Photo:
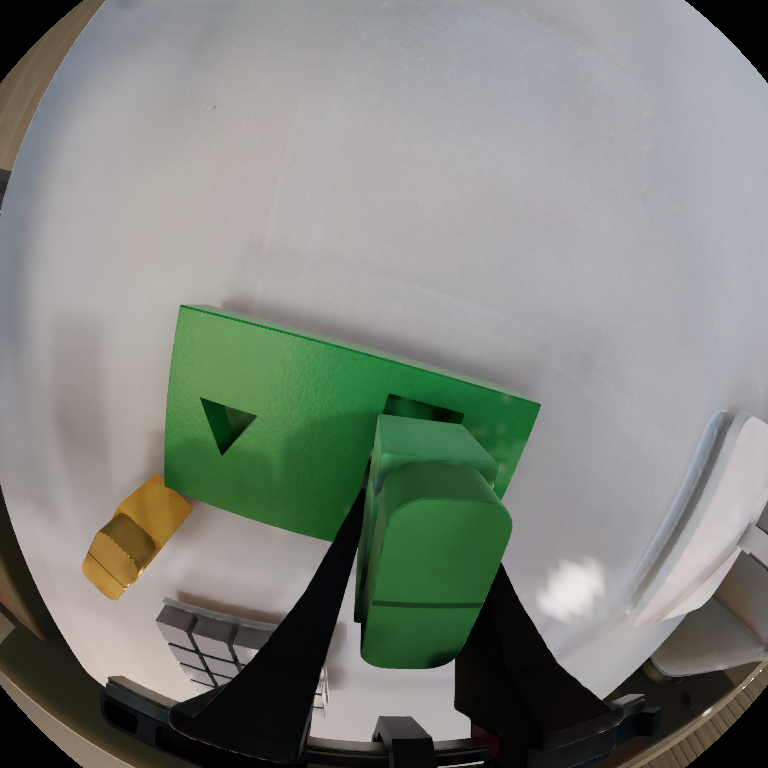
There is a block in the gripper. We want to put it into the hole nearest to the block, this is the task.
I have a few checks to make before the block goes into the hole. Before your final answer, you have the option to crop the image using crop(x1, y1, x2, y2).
crop(280, 310, 650, 680)
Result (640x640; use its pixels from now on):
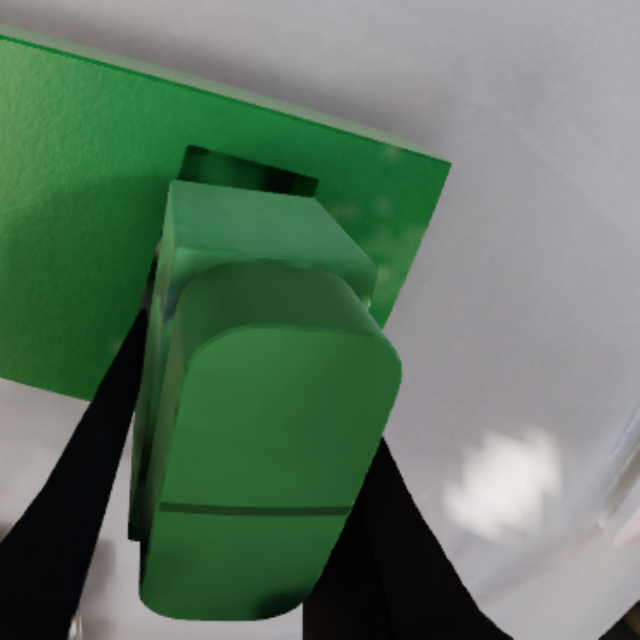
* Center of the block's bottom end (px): (219, 322)
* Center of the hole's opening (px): (214, 283)
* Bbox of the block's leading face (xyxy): [133, 178, 316, 434]
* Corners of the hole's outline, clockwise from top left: (187, 143), (319, 179), (236, 394), (119, 370)
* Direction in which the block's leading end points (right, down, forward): [-0.03, -0.16, 0.99]
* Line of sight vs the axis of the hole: 28°
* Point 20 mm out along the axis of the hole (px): (222, 326)
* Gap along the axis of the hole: 15 mm
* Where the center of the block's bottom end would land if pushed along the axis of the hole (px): (214, 291)
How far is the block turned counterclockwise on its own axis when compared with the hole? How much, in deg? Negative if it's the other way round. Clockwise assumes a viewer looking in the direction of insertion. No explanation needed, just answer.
7
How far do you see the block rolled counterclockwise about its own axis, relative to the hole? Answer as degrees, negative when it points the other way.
7
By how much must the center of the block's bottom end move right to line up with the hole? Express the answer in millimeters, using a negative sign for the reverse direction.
0
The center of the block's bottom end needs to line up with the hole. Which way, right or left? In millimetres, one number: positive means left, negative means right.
0
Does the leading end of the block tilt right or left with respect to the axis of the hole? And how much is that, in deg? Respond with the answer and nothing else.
Left, 1°
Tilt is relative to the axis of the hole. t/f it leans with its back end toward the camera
true
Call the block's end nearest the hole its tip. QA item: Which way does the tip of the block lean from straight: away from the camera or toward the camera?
The tip leans 3° away from the camera.
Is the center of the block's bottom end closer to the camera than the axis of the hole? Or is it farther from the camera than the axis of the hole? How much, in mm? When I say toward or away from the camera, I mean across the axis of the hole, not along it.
Farther, 2 mm
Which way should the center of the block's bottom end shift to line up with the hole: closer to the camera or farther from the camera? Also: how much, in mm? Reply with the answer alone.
Closer, 2 mm
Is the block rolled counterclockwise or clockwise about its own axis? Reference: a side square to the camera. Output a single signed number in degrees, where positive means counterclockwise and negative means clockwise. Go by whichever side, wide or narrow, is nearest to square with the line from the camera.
-20
